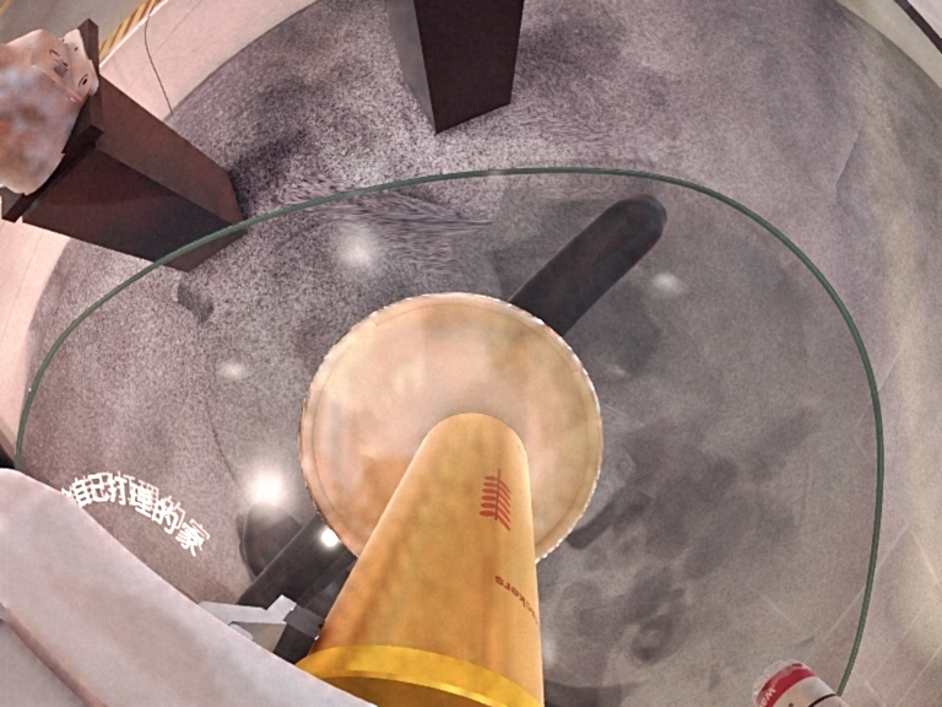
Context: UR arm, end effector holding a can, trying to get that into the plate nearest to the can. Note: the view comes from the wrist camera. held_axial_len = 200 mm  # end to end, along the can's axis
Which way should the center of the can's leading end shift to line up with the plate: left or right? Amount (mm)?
Left, 15.5 mm

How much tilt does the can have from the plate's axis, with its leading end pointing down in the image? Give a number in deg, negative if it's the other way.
-10

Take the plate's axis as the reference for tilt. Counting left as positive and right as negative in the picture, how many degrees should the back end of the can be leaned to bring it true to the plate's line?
-4°

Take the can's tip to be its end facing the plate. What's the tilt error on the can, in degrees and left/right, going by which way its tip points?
4° right

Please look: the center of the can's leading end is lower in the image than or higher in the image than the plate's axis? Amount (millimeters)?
Lower, 7.0 mm

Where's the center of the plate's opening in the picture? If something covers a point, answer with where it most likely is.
(448, 450)

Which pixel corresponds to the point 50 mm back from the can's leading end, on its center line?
(465, 500)

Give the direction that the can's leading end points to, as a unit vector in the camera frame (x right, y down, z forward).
[0.08, -0.15, 0.98]

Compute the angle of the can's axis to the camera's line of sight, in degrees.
23 deg

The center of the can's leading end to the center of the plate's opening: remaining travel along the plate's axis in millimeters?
Unclear from nearly end-on: probably 0 to 21 mm. A side view would help.

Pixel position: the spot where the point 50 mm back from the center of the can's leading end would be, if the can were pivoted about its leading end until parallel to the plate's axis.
(472, 485)
